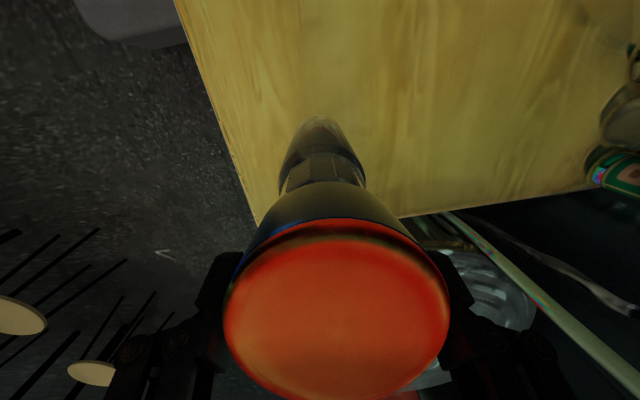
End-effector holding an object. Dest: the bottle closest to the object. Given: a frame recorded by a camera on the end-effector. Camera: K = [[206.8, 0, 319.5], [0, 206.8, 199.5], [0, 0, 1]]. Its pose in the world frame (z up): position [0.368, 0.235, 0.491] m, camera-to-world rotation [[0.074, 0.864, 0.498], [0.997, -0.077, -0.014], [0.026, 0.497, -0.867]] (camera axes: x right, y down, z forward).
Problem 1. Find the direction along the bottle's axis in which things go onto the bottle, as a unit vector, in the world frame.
[0.00, 0.00, -1.00]
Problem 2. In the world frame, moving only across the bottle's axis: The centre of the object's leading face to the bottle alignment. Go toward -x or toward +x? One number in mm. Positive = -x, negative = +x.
-4.5
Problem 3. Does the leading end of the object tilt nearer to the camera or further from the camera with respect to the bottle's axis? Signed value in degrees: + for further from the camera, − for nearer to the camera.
+12
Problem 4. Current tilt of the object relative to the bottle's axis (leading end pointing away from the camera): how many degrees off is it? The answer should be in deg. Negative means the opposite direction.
+12
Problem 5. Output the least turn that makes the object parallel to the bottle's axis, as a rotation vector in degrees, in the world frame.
[1, 12, 0]
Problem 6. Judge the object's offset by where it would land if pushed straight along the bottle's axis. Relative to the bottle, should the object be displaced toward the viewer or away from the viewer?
Away from the viewer
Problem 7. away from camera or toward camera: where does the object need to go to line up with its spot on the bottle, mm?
away from camera, 4.5 mm
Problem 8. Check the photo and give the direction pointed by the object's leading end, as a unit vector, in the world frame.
[0.21, -0.01, -0.98]
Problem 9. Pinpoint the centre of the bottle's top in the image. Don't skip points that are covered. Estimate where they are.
(324, 220)
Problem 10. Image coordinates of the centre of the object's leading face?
(328, 249)
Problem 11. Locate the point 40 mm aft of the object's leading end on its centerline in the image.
(337, 330)
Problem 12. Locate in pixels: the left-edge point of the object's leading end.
(258, 255)
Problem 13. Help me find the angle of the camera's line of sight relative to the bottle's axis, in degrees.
36°
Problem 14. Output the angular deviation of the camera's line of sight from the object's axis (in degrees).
31°
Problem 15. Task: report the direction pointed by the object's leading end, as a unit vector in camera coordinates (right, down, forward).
[-0.02, -0.30, 0.95]
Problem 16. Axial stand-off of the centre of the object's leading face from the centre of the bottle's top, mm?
29.1 mm
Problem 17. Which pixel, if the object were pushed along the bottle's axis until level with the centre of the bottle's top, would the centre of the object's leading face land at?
(325, 213)
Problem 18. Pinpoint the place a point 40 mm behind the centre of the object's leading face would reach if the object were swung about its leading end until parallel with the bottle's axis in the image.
(337, 351)
